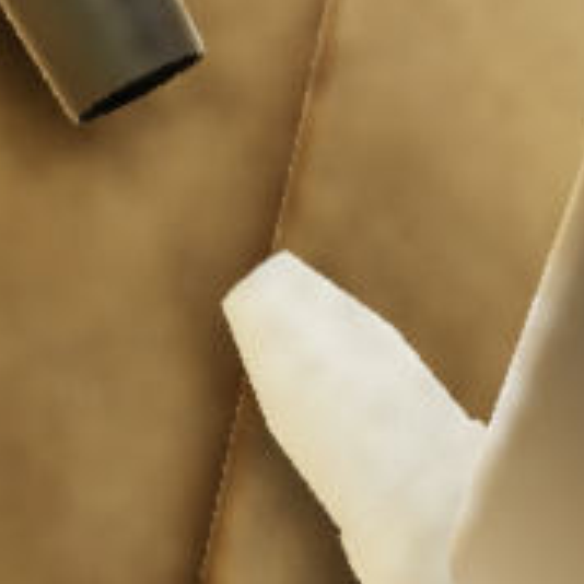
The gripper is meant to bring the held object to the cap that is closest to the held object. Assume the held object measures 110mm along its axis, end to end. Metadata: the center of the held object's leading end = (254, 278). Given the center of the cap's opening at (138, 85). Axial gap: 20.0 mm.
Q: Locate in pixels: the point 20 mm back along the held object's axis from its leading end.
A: (418, 491)
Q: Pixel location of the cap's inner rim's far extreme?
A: (143, 92)
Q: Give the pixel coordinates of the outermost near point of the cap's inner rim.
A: (134, 77)
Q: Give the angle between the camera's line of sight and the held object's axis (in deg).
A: 82°
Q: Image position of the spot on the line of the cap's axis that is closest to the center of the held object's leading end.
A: (246, 285)
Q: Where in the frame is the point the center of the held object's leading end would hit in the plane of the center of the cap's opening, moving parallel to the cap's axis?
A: (149, 84)
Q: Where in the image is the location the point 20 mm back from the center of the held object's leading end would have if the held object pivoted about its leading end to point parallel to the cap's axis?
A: (380, 508)
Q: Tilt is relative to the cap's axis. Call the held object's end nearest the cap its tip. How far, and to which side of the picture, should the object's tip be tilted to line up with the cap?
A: 10° to the right
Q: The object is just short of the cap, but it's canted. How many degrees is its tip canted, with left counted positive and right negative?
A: +10°
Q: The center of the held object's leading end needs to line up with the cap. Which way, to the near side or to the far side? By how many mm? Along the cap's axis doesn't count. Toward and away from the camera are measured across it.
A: Can't tell exactly from this view: somewhere between 12.0 mm to the near side and 0.0 mm. A closer look or another angle would help.
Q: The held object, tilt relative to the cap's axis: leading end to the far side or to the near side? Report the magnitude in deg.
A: Far side, 11°
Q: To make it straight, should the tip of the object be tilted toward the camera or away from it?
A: The tip should be tilted 11° toward the camera.
